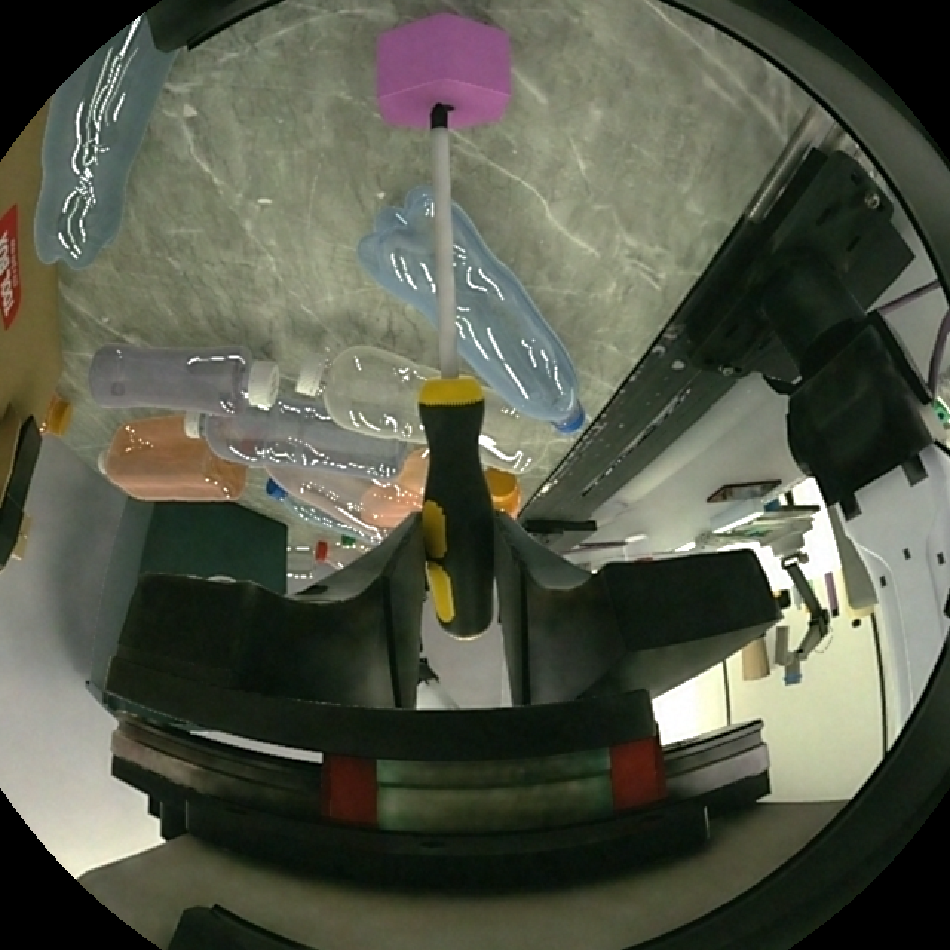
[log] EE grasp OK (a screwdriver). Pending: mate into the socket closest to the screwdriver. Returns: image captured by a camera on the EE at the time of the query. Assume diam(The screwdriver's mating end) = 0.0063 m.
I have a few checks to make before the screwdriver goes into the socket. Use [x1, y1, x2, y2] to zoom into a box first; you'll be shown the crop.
[350, 40, 500, 190]
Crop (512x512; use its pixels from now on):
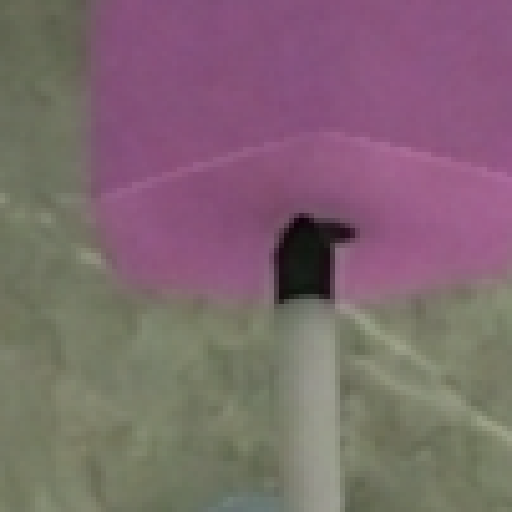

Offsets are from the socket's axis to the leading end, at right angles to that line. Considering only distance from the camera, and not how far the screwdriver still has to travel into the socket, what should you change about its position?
Move it farther from the camera

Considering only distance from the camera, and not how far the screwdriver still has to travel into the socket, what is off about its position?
It is too close to the camera

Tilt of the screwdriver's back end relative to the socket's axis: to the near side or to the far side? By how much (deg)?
8 degrees to the near side

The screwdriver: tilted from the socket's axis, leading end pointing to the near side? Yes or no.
no

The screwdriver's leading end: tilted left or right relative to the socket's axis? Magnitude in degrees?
0 degrees

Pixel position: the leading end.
(302, 218)

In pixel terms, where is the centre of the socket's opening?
(318, 234)

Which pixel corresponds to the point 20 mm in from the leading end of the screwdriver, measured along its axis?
(306, 377)

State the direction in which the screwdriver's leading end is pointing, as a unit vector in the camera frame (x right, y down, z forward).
[-0.04, -0.93, -0.37]

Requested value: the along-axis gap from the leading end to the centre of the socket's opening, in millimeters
1

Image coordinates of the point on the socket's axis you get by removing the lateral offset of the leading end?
(318, 239)

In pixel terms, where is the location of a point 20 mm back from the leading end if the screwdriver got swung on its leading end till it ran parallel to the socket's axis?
(305, 387)

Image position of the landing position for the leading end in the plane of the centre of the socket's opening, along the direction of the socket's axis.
(302, 213)
